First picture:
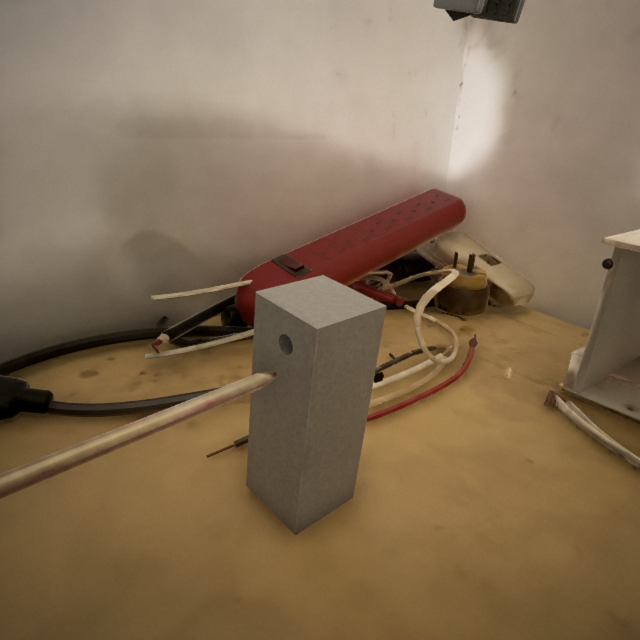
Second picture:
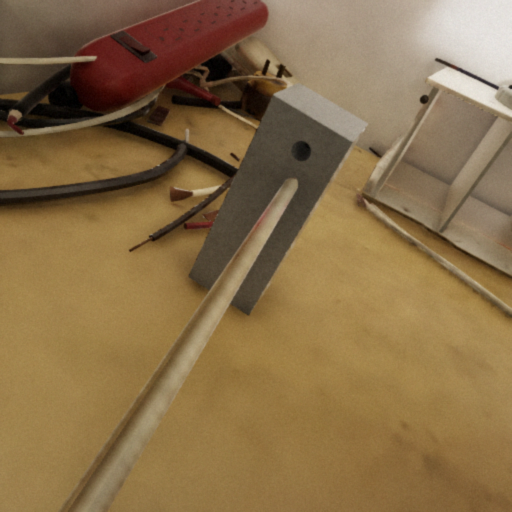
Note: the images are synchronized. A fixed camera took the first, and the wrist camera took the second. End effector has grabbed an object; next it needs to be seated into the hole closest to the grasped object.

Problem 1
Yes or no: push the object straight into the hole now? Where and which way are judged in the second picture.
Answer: No. Tilt the object's back end 6° left, pivoting on its leading end. Shift the object 10 mm up in the image. Then push it straight in.
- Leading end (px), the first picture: [275, 374]
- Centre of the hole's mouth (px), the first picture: [285, 344]
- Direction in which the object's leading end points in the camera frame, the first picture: [0.66, -0.22, 0.71]
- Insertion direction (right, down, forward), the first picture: [0.73, -0.23, 0.64]
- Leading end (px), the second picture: [294, 179]
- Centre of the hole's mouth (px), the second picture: [301, 151]
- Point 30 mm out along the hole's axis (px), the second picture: [278, 171]
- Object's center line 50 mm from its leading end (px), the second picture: [265, 225]
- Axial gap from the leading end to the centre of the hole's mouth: 8 mm
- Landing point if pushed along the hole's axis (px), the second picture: [300, 173]
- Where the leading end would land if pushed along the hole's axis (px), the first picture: [291, 368]
